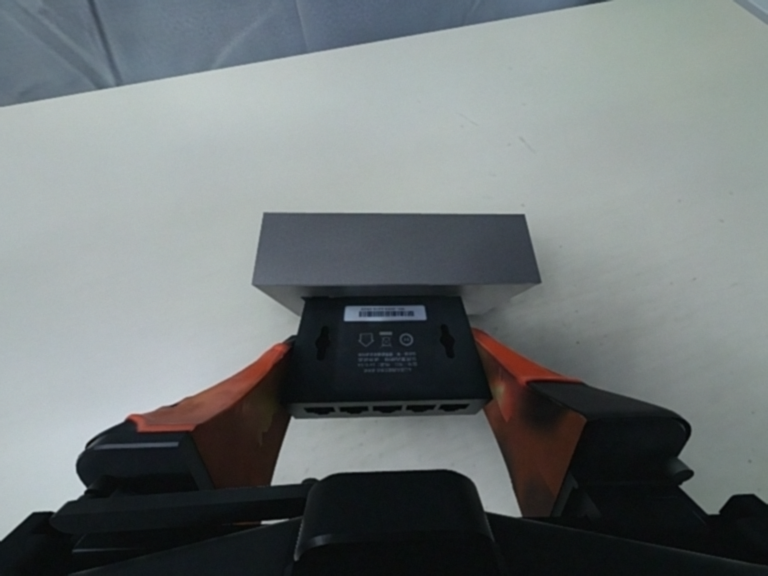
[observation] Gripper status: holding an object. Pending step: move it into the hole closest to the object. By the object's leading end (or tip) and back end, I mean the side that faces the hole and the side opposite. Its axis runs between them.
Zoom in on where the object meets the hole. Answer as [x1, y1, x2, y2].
[270, 220, 550, 500]
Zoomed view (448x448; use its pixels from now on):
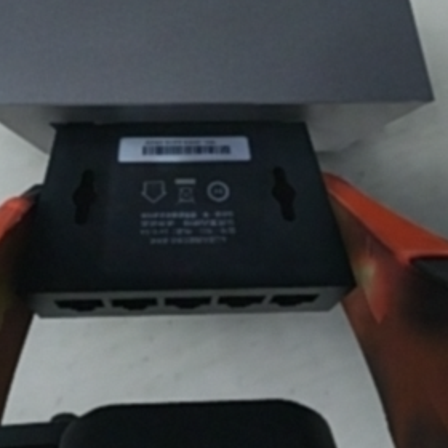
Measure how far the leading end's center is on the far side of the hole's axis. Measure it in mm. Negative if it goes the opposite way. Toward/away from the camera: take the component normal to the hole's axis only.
0
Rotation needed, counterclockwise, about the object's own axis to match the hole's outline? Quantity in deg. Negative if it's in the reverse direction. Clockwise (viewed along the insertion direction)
-1
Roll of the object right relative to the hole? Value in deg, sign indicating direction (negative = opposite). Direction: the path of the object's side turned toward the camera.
-1
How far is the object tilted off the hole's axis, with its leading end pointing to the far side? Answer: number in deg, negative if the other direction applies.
23
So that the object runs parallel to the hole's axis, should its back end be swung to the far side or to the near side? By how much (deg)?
23 degrees to the far side
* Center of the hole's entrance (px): (174,130)
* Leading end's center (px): (182,143)
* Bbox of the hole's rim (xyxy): [47, 120, 298, 139]
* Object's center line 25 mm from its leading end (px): (184,208)
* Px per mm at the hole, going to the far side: 0.7
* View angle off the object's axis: 53 degrees
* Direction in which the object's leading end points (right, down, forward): [-0.03, -0.74, 0.67]
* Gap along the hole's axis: 5 mm
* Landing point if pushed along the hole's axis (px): (182,130)
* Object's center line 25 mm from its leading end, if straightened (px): (183,217)
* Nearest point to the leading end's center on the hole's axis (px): (174,144)
